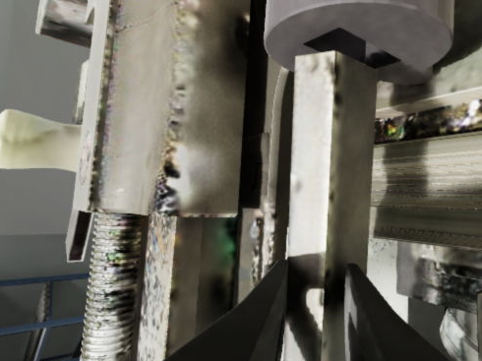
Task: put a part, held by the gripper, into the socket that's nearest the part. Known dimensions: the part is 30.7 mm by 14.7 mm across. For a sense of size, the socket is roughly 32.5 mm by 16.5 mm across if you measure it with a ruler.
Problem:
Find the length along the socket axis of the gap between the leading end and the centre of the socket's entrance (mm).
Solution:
4.8
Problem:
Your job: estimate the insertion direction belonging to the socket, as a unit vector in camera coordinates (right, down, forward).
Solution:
[0.06, -0.99, 0.09]
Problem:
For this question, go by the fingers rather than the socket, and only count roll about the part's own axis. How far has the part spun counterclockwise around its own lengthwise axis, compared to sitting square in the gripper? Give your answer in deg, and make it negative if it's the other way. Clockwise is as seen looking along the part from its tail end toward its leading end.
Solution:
32.8
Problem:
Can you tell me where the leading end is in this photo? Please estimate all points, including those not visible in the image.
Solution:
(339, 63)
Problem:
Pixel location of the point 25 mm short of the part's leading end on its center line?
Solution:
(335, 138)
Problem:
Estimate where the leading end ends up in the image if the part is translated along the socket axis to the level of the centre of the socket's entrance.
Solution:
(340, 49)
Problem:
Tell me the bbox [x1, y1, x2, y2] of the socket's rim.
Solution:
[302, 27, 402, 71]
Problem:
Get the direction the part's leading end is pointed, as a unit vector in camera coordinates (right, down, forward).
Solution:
[0.04, -1.00, -0.07]
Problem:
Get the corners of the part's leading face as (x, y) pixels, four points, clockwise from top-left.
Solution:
(294, 55), (335, 49), (378, 70), (342, 73)
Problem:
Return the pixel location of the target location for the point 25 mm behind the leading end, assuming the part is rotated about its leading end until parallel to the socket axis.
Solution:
(335, 137)
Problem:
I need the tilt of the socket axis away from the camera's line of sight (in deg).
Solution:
66.3
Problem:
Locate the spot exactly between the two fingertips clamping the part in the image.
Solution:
(316, 276)
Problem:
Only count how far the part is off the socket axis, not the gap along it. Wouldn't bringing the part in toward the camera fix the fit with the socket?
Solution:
No
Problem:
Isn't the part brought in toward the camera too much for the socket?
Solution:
Yes
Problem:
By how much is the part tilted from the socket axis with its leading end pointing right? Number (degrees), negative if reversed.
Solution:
0.0
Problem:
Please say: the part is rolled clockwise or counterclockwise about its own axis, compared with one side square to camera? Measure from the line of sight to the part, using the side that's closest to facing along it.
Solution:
Counterclockwise
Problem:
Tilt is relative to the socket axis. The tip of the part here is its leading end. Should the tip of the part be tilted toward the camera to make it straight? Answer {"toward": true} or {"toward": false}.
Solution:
{"toward": false}
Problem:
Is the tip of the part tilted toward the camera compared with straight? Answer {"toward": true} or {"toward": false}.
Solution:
{"toward": true}
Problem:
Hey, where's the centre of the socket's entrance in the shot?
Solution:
(354, 52)
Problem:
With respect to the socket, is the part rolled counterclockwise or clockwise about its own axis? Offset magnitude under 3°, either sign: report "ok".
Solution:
Clockwise
